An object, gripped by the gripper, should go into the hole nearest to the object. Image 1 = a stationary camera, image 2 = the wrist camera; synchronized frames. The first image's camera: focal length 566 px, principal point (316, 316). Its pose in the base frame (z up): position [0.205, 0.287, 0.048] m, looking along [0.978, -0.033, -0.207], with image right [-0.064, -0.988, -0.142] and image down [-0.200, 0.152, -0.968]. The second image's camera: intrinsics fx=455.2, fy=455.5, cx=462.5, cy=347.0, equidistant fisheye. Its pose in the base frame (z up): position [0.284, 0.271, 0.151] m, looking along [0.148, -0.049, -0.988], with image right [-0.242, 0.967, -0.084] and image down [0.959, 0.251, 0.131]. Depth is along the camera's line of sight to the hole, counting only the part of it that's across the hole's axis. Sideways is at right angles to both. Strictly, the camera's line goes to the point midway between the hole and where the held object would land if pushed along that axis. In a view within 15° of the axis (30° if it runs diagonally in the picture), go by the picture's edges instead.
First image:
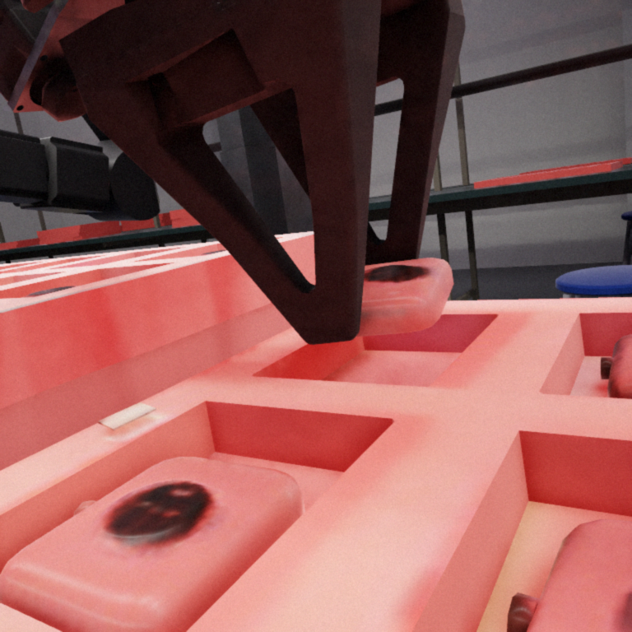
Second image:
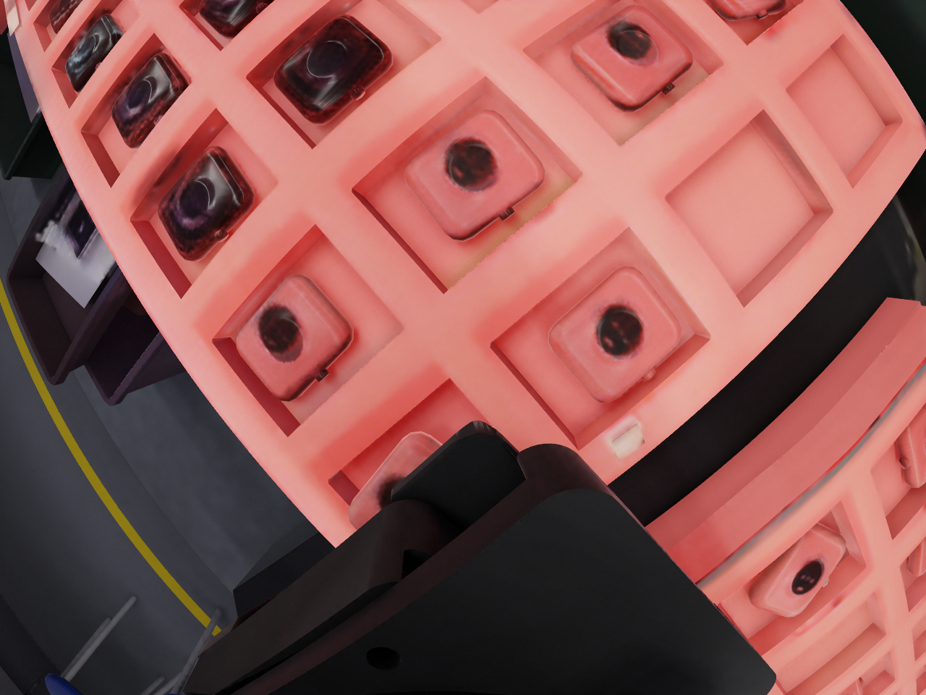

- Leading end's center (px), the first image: (385, 309)
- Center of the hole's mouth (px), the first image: (385, 342)
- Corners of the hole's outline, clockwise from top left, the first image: (248, 376), (358, 315), (500, 314), (429, 387)
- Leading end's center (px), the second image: (418, 498)
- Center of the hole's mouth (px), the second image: (429, 482)
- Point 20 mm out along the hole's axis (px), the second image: (419, 509)
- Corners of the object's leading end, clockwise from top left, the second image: (415, 422), (497, 484), (422, 565), (344, 509)
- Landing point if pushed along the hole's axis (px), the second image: (423, 488)
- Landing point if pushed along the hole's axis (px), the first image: (389, 339)
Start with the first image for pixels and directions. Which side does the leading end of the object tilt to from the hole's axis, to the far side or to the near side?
Far side
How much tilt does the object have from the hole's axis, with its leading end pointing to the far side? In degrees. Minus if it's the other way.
5
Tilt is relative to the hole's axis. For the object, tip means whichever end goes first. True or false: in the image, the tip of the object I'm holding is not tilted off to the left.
True
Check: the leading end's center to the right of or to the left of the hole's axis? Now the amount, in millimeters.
Right, 1.2 mm
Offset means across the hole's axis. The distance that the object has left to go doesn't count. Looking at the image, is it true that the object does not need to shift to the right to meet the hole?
Yes
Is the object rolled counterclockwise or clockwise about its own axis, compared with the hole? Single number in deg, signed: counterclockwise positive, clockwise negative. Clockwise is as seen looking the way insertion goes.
10
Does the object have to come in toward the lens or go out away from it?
in
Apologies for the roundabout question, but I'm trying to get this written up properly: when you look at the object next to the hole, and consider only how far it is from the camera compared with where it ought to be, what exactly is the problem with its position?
It's too far from the camera
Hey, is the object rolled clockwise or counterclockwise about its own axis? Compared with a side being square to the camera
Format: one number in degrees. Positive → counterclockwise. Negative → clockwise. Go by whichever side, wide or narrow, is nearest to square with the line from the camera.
-16
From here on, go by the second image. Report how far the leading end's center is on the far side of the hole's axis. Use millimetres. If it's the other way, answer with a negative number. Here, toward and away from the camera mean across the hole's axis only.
2.8
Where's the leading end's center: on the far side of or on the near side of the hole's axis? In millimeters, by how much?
Far side, 2.8 mm
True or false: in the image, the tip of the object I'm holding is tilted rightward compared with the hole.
False
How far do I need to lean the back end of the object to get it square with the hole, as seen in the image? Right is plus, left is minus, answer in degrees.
-4°
